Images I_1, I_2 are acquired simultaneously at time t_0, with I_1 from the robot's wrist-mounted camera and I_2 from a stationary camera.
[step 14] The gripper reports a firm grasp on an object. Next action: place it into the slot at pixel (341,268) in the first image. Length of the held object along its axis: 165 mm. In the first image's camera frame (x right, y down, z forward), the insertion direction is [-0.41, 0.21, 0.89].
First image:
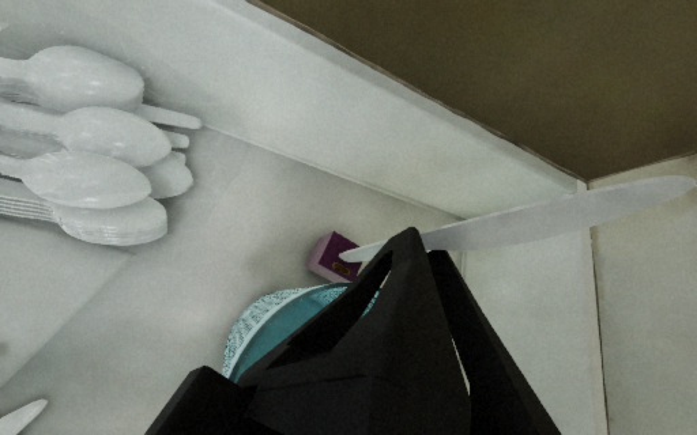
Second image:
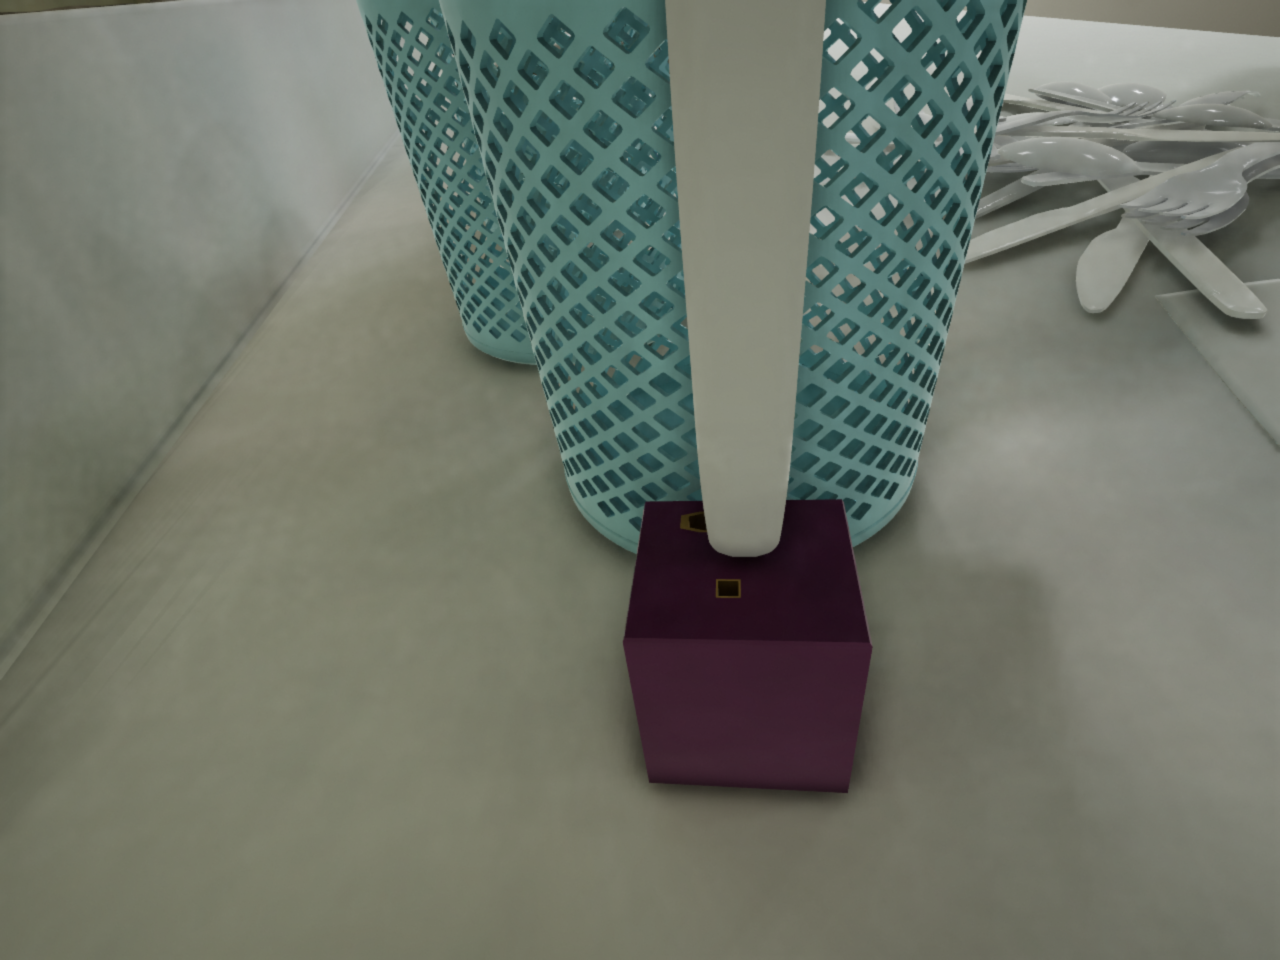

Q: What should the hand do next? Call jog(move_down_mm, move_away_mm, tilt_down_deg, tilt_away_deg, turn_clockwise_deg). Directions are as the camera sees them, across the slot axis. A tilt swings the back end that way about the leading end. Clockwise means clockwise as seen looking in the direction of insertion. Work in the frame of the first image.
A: jog(6.8, -2.5, -1, 0, 0)
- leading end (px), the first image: (343, 258)
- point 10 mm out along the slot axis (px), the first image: (347, 267)
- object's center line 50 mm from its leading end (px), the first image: (378, 251)
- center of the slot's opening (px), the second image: (728, 521)
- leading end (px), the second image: (744, 552)
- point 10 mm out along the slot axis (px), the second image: (726, 466)
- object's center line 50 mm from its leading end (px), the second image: (738, 148)
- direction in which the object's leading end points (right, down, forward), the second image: [0.10, 0.79, 0.60]
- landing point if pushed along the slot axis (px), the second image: (744, 555)
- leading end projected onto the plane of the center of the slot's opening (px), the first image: (342, 258)
